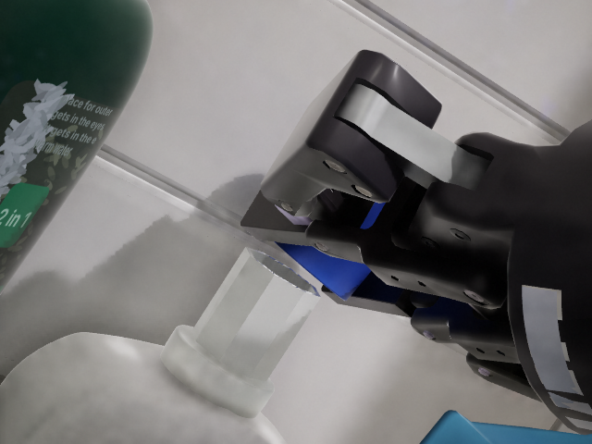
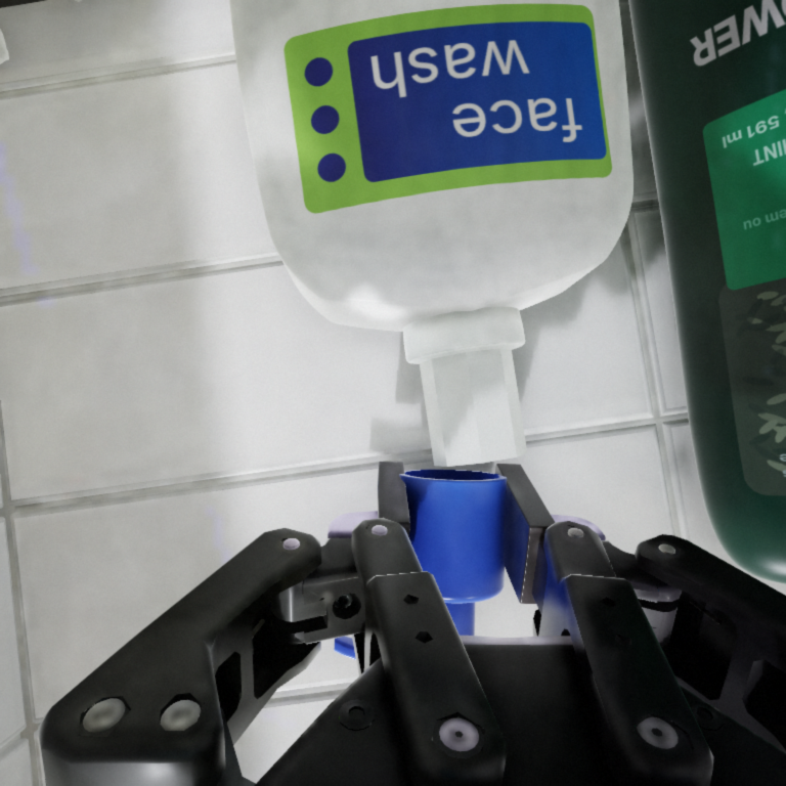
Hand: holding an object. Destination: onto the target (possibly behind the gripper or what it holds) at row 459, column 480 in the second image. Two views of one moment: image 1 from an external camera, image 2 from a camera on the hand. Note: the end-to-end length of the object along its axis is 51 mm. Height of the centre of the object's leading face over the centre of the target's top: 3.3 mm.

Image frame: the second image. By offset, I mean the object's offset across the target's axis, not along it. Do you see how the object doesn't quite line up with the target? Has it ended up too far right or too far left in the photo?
It's ended up too far left.

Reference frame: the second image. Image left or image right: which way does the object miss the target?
Image left

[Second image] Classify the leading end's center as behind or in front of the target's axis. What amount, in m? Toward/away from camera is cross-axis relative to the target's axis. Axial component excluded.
Behind, 0.003 m

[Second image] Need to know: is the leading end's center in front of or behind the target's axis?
Behind

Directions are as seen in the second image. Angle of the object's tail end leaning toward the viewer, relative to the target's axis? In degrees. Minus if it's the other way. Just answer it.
-0.3

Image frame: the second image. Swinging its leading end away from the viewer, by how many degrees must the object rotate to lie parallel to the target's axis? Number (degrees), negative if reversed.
0.3
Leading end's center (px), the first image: [304, 266]
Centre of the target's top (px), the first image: [283, 271]
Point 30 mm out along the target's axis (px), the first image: [342, 180]
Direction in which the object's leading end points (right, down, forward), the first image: [-0.65, 0.76, 0.02]
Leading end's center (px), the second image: [452, 474]
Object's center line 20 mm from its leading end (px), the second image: [450, 547]
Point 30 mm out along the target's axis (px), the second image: [497, 570]
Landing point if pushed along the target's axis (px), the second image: [450, 462]
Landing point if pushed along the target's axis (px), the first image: [298, 276]

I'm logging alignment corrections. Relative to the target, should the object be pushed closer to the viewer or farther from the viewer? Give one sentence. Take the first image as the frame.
It should be pushed closer to the viewer.
